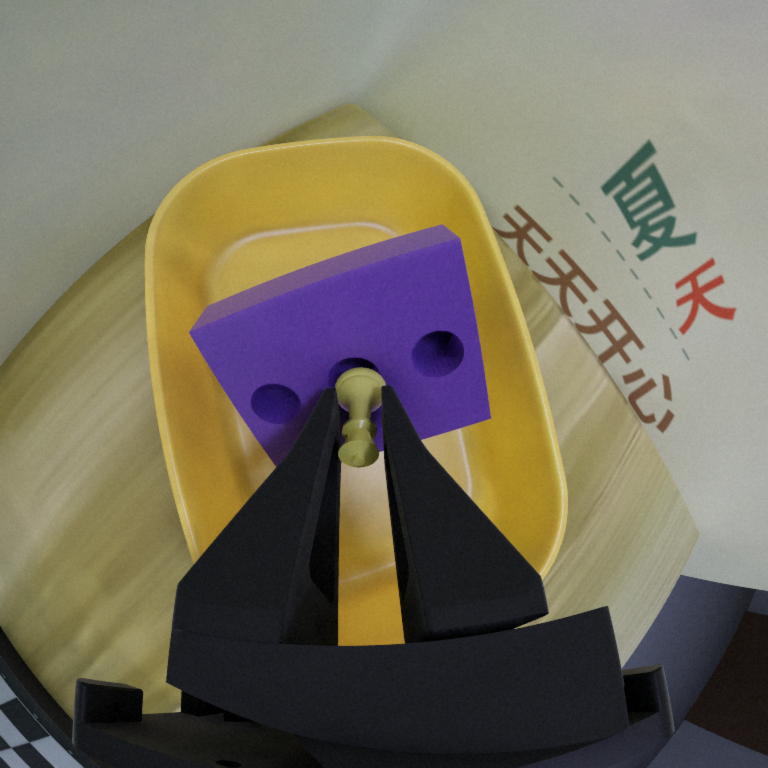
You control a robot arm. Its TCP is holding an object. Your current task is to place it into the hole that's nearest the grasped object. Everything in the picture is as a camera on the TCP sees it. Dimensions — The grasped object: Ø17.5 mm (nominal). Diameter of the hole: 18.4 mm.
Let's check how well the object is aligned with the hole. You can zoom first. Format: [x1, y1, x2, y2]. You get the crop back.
[280, 330, 430, 480]
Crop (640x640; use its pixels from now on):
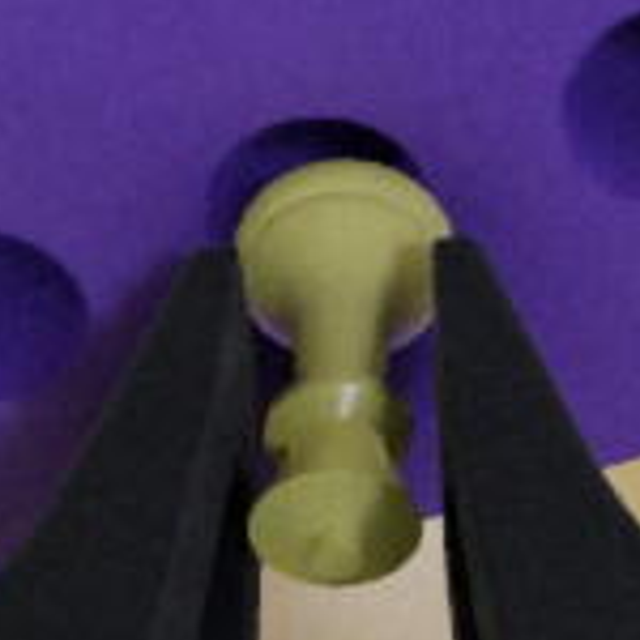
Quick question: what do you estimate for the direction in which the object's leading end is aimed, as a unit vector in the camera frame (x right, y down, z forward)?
[-0.05, -0.59, 0.81]
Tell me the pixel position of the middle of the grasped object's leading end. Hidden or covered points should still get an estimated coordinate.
(344, 246)
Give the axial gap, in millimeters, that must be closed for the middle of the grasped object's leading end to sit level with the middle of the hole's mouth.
1.9 mm
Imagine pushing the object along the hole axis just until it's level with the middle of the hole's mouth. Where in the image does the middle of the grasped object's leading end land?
(342, 232)
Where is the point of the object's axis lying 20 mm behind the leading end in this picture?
(344, 416)
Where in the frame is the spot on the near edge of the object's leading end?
(336, 154)
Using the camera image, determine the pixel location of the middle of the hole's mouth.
(316, 215)
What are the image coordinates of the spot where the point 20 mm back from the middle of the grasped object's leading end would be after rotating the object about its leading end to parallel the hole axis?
(361, 413)
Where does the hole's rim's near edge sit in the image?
(307, 116)
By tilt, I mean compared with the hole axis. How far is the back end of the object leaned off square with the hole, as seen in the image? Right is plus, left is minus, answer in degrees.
-3°
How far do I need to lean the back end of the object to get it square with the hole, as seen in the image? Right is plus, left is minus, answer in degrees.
3°
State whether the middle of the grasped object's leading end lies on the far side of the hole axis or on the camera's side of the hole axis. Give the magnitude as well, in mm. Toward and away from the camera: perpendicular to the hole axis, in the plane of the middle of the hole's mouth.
1.9 mm to the far side
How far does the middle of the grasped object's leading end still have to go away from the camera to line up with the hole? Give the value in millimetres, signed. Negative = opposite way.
-1.9
